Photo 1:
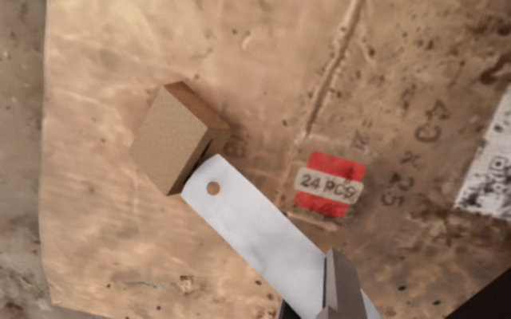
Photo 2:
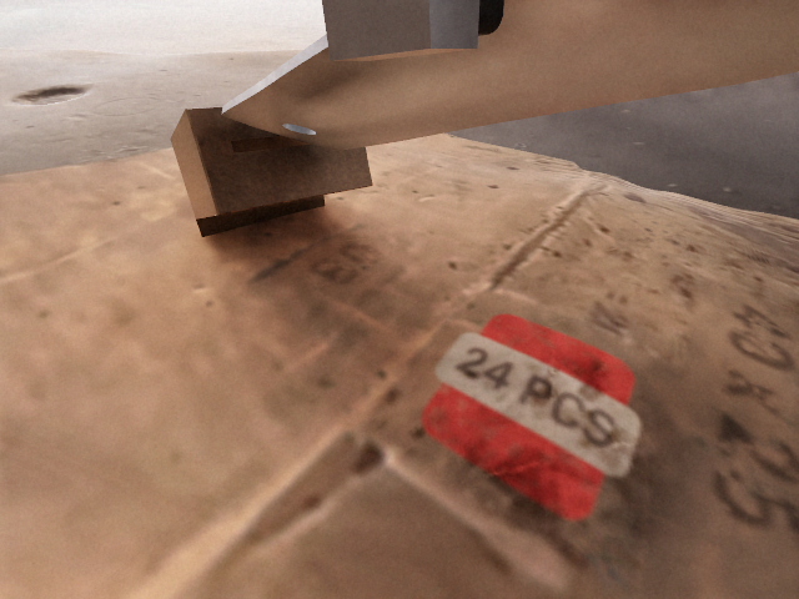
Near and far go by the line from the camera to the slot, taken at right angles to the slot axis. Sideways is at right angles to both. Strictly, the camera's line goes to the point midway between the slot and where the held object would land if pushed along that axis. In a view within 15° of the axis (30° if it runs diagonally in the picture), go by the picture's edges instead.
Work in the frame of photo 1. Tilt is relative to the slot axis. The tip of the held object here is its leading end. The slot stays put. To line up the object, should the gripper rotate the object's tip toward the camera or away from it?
Rotate the tip 5° away from the camera.
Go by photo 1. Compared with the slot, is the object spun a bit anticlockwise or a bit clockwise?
clockwise
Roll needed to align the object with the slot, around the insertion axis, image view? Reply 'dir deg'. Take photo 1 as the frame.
ccw 21
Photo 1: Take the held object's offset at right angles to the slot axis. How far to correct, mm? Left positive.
-3.9 mm
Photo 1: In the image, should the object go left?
No
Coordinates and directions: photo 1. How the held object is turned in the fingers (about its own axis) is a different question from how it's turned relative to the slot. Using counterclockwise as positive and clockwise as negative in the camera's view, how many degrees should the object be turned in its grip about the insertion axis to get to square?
+22°
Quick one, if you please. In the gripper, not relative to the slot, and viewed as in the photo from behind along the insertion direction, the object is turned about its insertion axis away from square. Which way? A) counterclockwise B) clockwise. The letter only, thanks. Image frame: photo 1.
B
